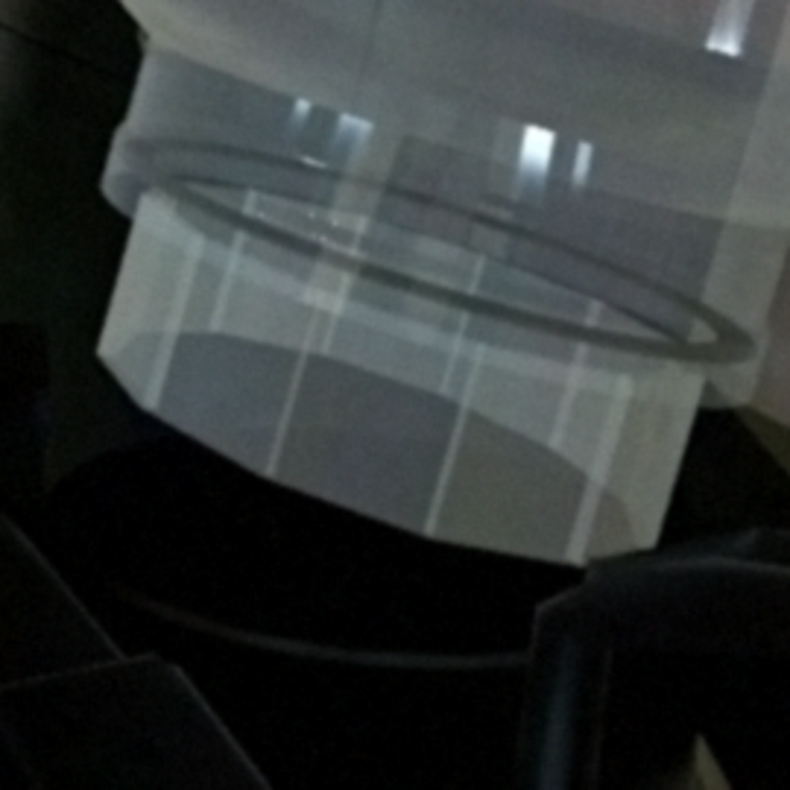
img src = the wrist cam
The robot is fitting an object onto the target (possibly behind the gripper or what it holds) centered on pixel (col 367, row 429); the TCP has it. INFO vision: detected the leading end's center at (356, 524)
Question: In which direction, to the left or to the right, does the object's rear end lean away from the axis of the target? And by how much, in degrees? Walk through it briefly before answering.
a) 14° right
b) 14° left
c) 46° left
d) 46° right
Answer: Leading end at (356, 524)
10 mm back along its center line: (353, 640)
If it were straight, that would be at (324, 634)
The difference has a component of 29.2 px to the right
At about 12.17 px/mm, that's 29.2 / 12.17 = 2.4 mm
Its rear end leans asin(2.4 / 10) = 14° that way, so its leading end points to the left
Answer: a
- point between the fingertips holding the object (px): (319, 409)
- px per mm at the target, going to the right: 11.9
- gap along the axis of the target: 7.5 mm
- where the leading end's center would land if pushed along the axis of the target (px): (380, 442)
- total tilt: 14°
